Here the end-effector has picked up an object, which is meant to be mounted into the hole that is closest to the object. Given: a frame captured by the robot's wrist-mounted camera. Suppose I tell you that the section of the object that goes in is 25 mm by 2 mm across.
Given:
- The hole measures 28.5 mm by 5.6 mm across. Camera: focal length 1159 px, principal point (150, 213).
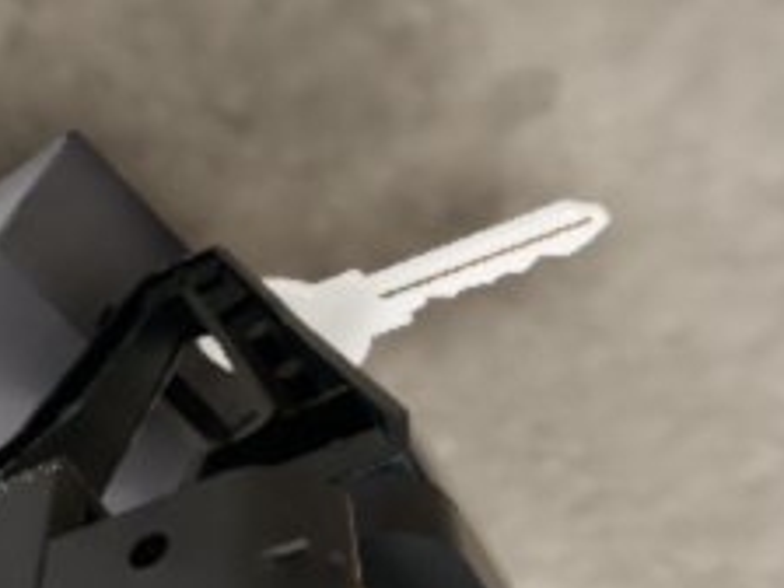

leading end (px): (216, 358)
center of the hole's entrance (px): (166, 380)
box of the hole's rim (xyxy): [94, 301, 234, 458]
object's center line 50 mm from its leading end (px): (514, 245)
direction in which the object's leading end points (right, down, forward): [-0.69, 0.36, 0.63]
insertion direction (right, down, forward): [-0.67, 0.41, 0.62]
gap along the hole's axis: 4.7 mm
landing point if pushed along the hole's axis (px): (194, 369)
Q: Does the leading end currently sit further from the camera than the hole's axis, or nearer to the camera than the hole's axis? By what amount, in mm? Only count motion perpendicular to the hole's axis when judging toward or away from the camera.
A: further, 7.0 mm
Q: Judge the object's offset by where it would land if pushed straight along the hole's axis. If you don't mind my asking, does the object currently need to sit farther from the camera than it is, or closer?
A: closer
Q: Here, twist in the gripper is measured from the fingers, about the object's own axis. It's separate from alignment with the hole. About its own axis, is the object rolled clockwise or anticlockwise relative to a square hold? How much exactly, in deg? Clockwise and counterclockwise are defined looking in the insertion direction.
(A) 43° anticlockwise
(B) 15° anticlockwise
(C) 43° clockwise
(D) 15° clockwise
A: B
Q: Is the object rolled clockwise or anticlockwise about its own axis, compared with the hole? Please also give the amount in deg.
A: anticlockwise, 17°
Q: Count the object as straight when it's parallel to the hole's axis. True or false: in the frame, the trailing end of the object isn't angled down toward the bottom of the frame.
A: False
